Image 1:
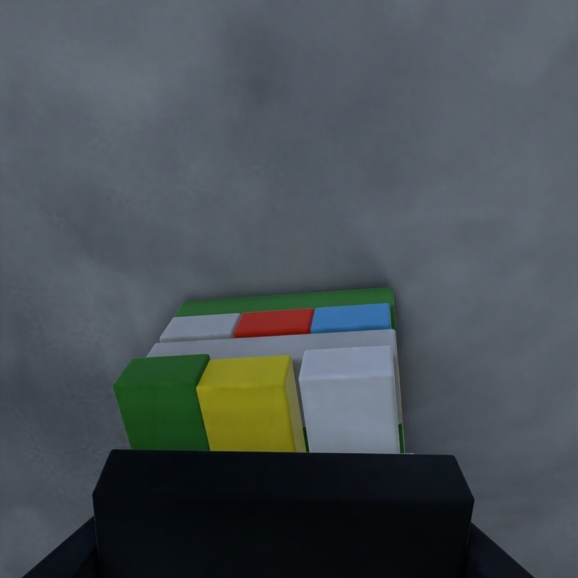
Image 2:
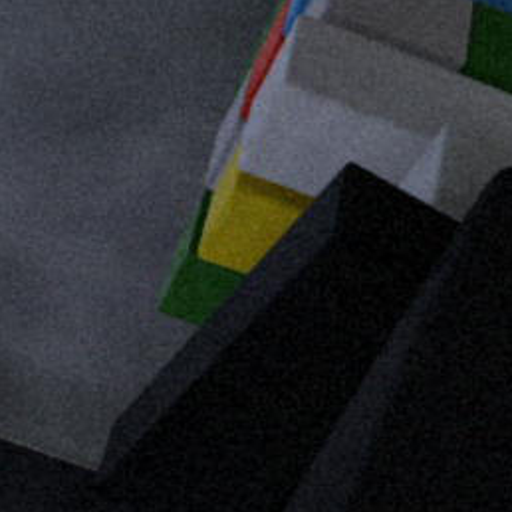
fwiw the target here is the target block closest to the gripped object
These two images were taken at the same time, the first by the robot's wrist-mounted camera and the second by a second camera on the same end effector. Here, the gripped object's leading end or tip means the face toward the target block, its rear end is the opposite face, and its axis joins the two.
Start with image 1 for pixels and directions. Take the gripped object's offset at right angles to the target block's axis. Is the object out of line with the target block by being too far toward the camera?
Yes
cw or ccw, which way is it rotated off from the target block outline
cw
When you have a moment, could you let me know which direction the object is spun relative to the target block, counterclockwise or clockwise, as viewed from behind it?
Clockwise
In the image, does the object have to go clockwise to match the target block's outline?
No.
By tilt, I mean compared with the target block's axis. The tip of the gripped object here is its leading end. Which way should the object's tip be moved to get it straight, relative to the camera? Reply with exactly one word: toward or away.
toward
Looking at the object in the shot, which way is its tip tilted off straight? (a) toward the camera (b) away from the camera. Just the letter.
b
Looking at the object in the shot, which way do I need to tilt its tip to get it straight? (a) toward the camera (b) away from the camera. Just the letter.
a
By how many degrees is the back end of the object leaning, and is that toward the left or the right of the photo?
8°, toward the right.
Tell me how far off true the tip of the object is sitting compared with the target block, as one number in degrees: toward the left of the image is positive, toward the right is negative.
8°
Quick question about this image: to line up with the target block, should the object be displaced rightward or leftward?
It should be displaced leftward.
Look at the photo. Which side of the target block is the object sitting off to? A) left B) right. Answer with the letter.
B
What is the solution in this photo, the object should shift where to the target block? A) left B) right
A
